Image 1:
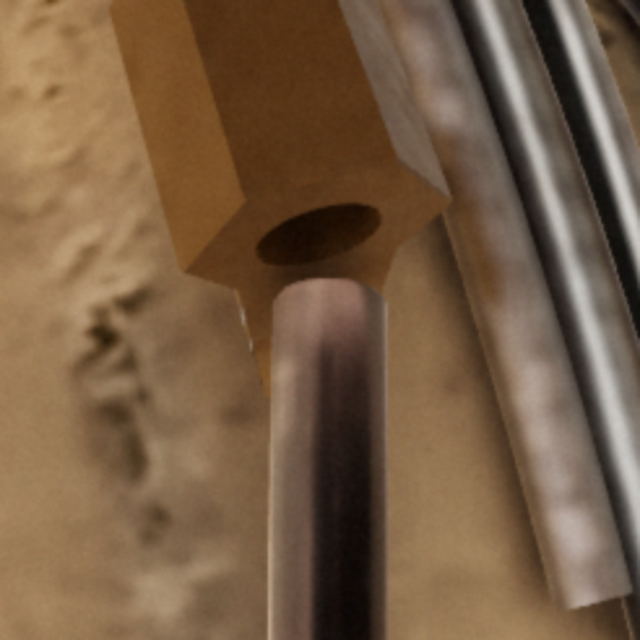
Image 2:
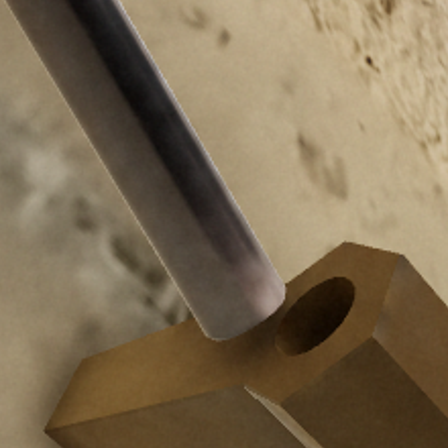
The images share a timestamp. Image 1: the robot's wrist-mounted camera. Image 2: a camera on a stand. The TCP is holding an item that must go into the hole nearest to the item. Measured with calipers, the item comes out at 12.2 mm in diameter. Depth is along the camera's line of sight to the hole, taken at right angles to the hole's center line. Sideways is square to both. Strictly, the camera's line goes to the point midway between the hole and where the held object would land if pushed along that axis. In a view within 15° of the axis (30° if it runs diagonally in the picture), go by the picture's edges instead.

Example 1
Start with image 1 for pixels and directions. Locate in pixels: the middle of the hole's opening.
[319, 235]

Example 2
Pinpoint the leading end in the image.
[329, 296]

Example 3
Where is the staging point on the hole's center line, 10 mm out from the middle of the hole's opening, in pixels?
[347, 323]

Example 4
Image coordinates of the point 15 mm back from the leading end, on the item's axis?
[328, 429]

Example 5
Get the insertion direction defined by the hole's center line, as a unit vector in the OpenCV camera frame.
[-0.29, -0.96, 0.07]

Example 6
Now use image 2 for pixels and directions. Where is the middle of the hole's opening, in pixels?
[314, 315]

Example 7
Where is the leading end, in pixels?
[249, 316]

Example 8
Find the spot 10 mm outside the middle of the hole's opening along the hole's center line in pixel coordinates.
[269, 266]

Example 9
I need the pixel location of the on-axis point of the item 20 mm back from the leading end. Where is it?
[175, 192]

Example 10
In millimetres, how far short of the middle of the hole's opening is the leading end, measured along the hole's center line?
3 mm

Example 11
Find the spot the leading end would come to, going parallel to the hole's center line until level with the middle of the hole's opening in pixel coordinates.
[265, 332]

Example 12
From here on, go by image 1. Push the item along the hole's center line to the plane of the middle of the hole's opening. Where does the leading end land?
[320, 268]

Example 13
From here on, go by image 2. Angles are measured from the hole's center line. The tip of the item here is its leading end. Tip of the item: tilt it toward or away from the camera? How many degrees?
Away, 11°

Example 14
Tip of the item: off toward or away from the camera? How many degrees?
Toward, 11°

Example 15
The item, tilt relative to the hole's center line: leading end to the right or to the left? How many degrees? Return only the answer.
13° left

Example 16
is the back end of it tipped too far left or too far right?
right

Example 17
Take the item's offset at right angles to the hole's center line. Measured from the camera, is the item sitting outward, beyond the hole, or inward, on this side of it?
Outward

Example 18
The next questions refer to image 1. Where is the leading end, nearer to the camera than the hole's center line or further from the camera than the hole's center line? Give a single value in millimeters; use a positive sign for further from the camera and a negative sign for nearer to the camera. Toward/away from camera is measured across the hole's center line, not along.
9

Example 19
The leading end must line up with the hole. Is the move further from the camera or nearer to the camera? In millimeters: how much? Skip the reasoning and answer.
9 mm nearer
